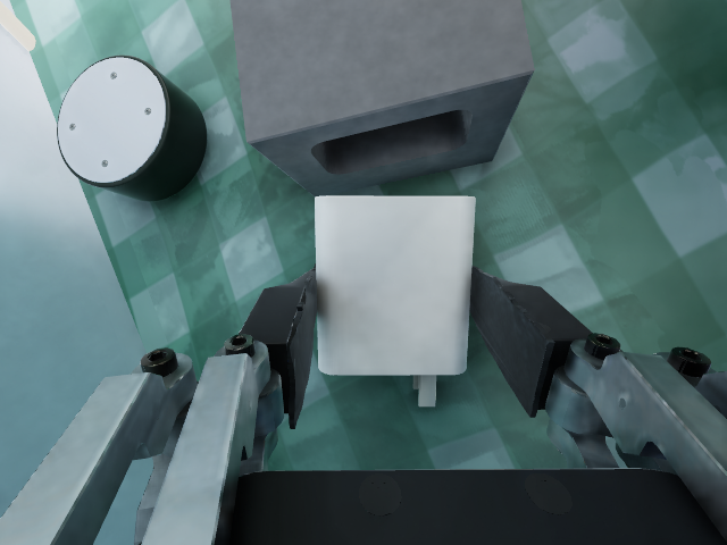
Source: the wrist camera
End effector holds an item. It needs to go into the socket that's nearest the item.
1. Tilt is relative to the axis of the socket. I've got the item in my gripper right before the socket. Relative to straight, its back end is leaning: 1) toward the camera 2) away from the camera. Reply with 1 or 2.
2

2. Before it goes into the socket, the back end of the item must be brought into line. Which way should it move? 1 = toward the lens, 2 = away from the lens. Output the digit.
1

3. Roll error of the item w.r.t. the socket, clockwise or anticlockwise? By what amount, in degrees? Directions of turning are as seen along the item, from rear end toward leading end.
Clockwise, 11 degrees

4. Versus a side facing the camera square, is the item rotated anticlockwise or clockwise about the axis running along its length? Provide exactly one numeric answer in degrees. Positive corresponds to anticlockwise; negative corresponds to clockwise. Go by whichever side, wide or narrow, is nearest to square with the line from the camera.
-5

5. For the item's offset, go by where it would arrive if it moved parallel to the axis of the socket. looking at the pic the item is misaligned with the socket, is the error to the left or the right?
to the left

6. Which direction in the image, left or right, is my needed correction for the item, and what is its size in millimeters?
Right, 2 mm

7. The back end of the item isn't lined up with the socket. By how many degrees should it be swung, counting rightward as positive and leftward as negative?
+10°

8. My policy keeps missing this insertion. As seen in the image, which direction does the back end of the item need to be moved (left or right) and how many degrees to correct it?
Right, 10 degrees
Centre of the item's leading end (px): [392, 197]
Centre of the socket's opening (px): [391, 146]
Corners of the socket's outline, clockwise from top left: [304, 146], [475, 105], [465, 147], [331, 176]
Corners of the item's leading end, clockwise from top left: [311, 195], [481, 195], [456, 199], [322, 199]
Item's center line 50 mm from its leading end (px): [390, 334]
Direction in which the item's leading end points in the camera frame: [0.00, -0.99, -0.17]
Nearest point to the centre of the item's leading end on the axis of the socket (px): [399, 196]
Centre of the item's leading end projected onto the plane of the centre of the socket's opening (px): [385, 148]
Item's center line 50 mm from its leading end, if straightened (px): [414, 341]
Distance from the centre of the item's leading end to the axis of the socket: 2 mm
